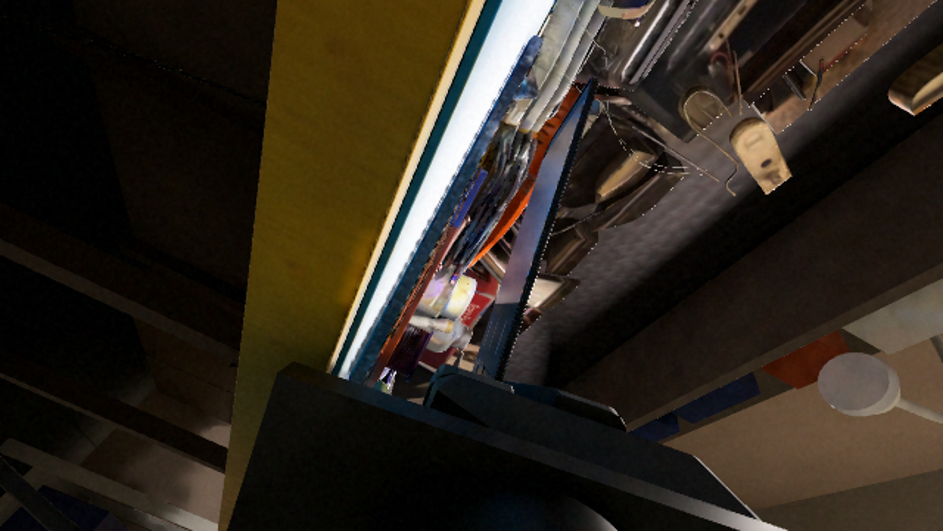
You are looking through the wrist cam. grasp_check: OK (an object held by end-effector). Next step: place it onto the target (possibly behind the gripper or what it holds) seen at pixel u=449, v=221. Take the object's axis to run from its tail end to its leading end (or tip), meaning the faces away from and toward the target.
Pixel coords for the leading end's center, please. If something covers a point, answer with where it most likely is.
(517, 259)
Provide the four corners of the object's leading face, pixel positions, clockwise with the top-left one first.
(593, 68), (468, 451), (460, 401), (546, 144)
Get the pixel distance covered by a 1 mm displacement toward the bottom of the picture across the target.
2.1
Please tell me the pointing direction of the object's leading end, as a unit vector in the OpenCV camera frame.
[-0.94, -0.33, -0.03]
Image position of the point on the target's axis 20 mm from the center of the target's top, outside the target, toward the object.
(485, 241)
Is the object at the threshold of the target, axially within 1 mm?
no
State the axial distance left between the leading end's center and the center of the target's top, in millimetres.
38.4 mm
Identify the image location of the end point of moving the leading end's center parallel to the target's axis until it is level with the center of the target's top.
(448, 222)
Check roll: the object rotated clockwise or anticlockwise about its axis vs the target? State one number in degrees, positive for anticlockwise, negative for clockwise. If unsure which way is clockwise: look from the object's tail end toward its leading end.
0
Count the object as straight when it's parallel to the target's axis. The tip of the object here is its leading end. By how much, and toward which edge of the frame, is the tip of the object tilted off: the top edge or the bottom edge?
9° toward the bottom edge
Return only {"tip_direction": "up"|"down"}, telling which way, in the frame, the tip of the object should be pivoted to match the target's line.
{"tip_direction": "up"}
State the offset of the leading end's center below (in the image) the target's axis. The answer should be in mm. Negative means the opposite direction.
0.3
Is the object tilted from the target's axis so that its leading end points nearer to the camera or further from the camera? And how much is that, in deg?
further, 4°
